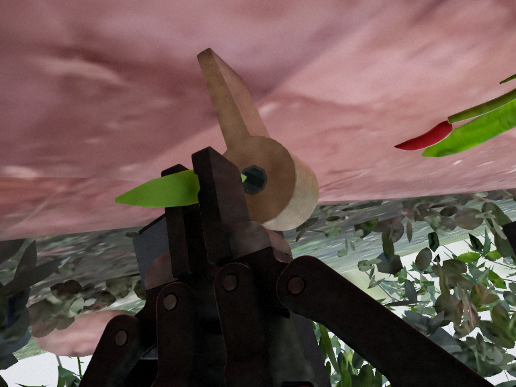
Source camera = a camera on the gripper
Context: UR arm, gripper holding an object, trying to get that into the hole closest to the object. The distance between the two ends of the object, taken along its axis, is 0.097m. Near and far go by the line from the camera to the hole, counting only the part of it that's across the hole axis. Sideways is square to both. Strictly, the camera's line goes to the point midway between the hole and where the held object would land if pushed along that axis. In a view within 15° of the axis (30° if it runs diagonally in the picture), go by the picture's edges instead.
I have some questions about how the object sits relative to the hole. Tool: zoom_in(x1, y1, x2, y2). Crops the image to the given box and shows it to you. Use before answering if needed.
zoom_in(210, 130, 310, 230)
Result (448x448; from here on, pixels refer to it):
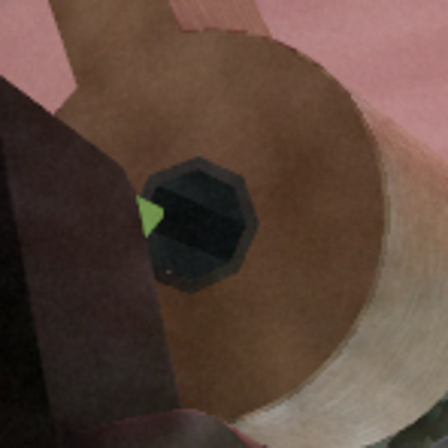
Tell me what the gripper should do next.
Tilt the object's rear end 10 degrees up in the image and 10 degrees farther from the camera, pivoting on its leading end. Move the object 2 mm farther from the camera. Then push it straight in.
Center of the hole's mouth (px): (191, 225)
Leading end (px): (159, 212)
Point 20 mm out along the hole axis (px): (110, 190)
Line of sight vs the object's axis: 19 degrees
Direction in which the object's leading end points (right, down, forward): [0.29, -0.10, 0.95]
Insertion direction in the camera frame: [0.38, 0.14, 0.92]
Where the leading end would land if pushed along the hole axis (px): (205, 232)
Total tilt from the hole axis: 15 degrees
